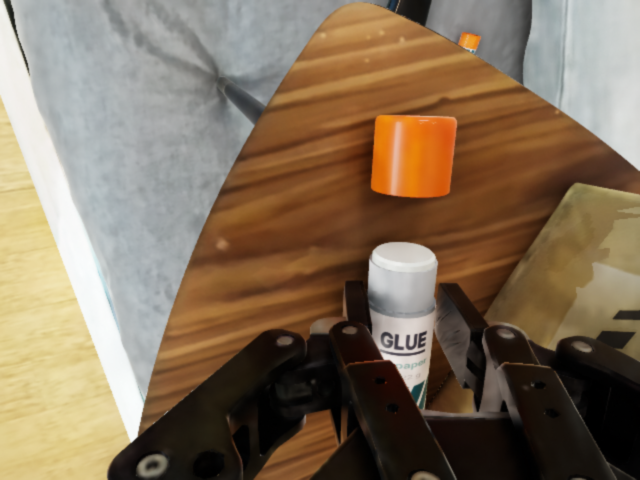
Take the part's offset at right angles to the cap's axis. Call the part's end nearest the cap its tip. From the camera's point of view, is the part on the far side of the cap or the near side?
The near side
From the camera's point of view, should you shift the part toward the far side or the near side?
The far side
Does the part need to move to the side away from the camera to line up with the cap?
Yes
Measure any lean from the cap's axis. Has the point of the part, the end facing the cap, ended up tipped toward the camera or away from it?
Toward the camera
